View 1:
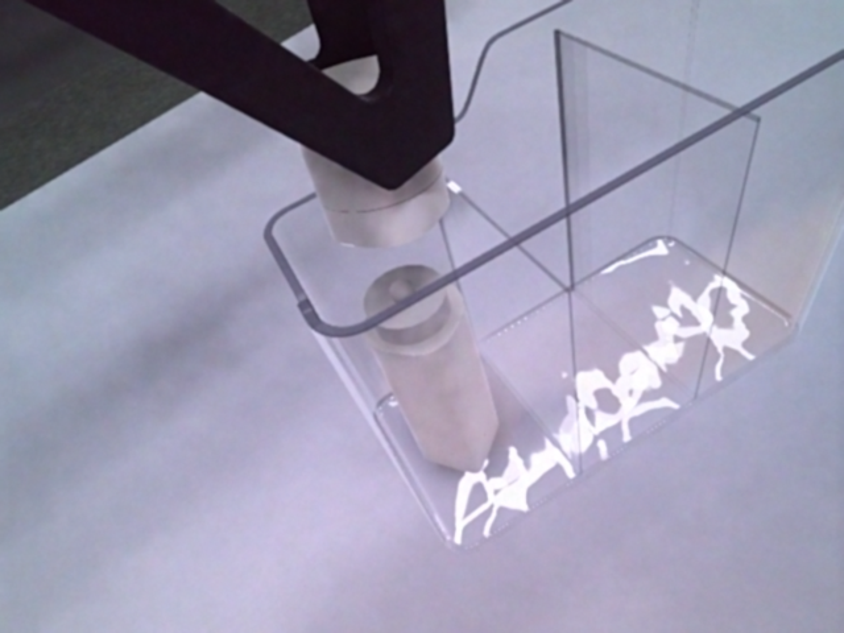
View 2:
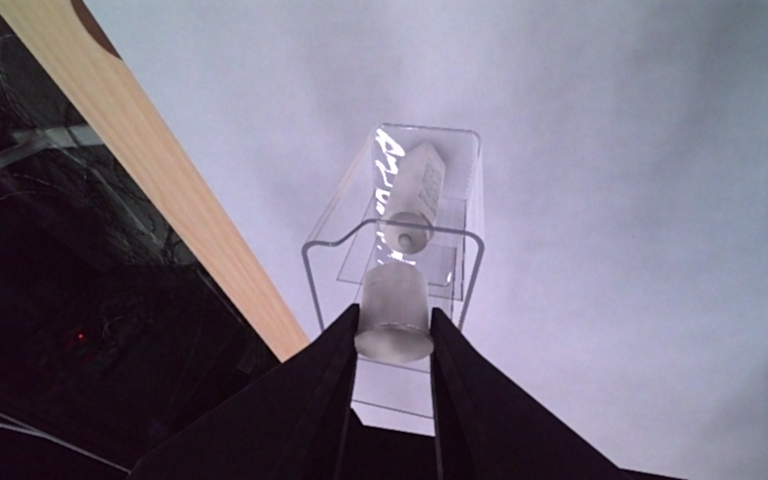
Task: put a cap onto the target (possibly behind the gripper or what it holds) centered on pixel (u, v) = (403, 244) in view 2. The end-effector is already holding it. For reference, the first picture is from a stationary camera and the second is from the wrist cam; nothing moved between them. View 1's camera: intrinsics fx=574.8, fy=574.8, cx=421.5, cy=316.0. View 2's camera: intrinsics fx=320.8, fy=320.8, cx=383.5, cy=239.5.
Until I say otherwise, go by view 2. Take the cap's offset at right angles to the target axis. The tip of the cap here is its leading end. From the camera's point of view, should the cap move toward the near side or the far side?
Toward the near side.

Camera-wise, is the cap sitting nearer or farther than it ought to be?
farther

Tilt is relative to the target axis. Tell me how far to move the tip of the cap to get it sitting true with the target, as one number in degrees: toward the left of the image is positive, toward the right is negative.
-10°

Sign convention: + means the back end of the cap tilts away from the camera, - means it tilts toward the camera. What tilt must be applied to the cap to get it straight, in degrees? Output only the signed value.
-4

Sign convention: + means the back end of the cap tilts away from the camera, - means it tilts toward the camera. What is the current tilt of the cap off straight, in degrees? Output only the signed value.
+4
